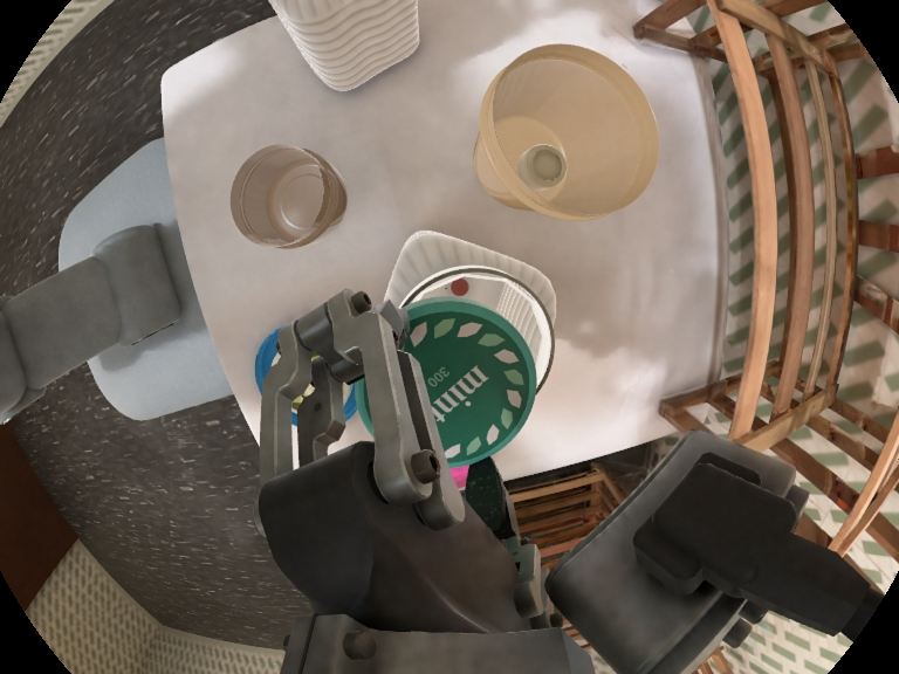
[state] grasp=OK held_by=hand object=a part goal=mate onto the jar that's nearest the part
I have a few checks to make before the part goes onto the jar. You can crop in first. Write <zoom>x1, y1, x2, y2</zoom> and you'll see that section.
<zoom>290, 190, 630, 530</zoom>
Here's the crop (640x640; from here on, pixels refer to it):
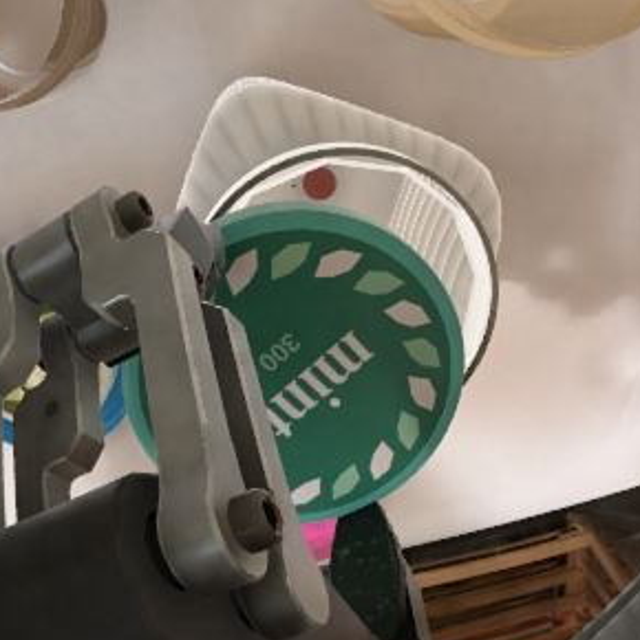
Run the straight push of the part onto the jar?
Not yet. Shift the part 0.0175 m right and 0.0098 m toward the camera. Then push it straight on.
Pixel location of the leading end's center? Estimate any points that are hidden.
[293, 365]
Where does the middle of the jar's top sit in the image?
[346, 310]
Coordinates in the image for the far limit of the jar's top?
[380, 442]
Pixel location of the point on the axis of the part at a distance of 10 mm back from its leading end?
[296, 381]
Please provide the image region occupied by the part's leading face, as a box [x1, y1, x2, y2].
[126, 201, 452, 501]
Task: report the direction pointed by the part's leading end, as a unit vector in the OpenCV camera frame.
[-0.10, -0.27, 0.96]
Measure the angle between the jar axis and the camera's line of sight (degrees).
22°
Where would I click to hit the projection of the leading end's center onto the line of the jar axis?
[348, 314]
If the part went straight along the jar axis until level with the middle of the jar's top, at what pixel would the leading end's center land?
[292, 360]
